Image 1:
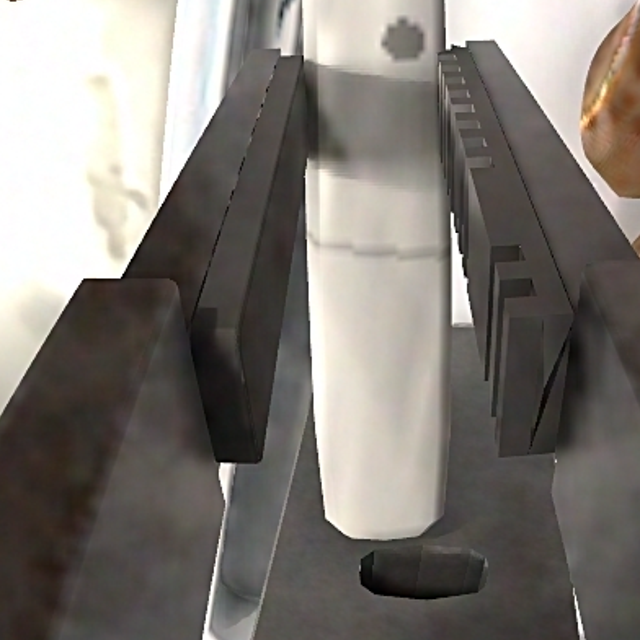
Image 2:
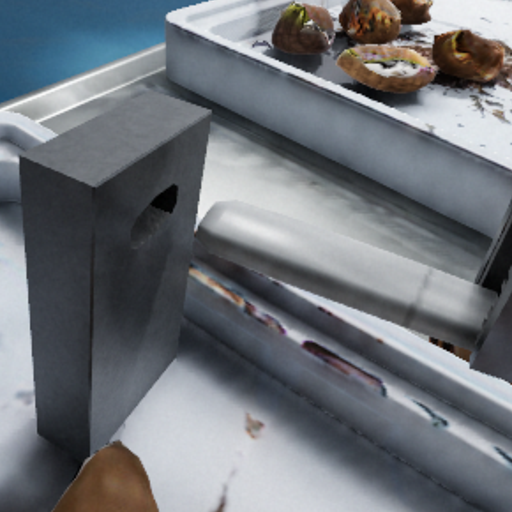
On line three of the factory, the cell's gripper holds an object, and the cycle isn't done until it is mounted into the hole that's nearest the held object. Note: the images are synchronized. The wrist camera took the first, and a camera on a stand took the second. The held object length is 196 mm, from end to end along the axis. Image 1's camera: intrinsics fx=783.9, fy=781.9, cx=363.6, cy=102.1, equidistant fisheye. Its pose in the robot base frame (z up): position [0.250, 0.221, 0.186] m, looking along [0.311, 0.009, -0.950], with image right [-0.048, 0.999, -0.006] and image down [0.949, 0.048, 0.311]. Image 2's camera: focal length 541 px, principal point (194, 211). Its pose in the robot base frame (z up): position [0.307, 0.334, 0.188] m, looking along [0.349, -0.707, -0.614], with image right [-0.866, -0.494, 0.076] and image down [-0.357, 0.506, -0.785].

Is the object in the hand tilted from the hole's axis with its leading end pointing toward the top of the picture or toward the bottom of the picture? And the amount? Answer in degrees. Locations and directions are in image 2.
down, 2.1°

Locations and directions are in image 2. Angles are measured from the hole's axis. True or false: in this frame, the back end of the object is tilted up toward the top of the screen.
True

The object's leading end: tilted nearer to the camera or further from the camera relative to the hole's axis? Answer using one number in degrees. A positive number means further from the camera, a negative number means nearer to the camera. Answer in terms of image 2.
-3.4

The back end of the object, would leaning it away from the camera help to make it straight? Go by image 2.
No

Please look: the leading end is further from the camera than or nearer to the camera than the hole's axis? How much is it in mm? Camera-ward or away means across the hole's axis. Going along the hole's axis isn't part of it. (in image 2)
further, 6.4 mm

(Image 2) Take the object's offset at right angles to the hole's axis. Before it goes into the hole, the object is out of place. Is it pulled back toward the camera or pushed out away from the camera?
Pushed out

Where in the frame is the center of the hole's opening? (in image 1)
(424, 571)

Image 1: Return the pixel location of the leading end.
(384, 530)

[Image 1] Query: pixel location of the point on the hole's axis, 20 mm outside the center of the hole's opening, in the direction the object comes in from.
(436, 499)

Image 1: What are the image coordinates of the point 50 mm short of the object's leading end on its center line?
(382, 285)

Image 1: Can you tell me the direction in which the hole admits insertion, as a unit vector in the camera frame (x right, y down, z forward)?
[-0.05, 0.95, 0.31]

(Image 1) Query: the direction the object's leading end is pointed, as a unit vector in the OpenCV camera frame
[0.02, 0.95, 0.30]

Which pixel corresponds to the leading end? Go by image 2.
(203, 217)

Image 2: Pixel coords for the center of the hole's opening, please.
(155, 215)

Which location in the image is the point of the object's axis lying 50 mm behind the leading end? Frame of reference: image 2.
(386, 285)

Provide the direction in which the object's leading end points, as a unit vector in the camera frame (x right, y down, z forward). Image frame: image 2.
[-0.90, -0.33, 0.29]

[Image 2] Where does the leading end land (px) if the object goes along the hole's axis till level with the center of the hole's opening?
(170, 204)

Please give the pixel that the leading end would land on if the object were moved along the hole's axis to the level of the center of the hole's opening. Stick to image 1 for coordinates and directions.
(380, 567)

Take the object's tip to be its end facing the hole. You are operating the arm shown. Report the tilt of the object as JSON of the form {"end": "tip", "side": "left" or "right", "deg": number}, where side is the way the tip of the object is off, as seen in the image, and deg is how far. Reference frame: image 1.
{"end": "tip", "side": "right", "deg": 3.9}
